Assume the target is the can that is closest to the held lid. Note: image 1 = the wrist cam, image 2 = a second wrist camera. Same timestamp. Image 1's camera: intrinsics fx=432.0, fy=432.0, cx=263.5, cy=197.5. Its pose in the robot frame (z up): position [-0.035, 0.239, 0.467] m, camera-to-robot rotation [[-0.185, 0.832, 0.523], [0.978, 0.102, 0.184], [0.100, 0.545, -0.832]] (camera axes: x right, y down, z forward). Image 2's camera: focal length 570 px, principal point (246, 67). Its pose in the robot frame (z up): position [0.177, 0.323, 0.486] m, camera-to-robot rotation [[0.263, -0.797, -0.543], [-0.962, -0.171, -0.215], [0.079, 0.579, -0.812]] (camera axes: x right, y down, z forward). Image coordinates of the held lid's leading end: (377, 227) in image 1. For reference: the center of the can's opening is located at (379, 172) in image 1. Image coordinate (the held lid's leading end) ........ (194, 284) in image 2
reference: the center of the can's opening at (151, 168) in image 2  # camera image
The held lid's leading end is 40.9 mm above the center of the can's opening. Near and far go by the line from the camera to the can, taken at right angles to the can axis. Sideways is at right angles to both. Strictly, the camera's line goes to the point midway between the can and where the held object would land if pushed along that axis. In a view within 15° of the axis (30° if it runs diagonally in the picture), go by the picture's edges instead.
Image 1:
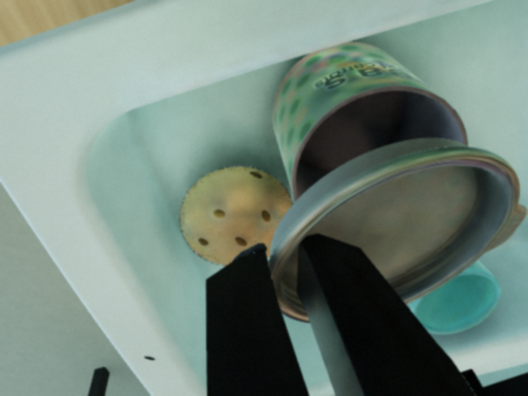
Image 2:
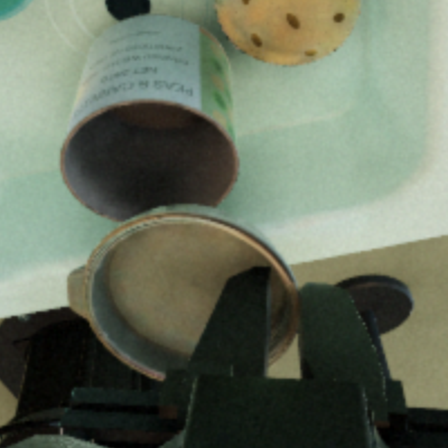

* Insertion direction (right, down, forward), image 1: [-0.10, -0.55, 0.83]
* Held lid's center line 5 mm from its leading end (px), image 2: (191, 296)
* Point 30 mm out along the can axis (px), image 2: (145, 238)
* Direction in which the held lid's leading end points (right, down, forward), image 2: [0.08, -0.36, 0.93]
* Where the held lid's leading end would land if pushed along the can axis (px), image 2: (194, 184)
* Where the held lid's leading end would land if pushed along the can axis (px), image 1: (339, 154)

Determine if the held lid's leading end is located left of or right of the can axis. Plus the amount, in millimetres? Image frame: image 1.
Left, 8.5 mm

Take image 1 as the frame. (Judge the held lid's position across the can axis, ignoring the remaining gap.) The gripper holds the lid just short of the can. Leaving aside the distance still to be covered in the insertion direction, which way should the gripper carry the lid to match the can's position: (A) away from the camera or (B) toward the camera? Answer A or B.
A

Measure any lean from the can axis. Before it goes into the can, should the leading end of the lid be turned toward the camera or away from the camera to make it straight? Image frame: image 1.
away

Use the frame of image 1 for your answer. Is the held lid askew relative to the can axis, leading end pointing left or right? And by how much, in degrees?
Left, 1°

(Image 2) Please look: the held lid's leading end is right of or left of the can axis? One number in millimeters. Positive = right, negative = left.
15.5

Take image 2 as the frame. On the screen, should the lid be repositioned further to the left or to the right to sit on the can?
It should be repositioned further to the left.

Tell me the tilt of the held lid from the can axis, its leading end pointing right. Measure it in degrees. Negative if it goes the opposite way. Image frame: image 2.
11
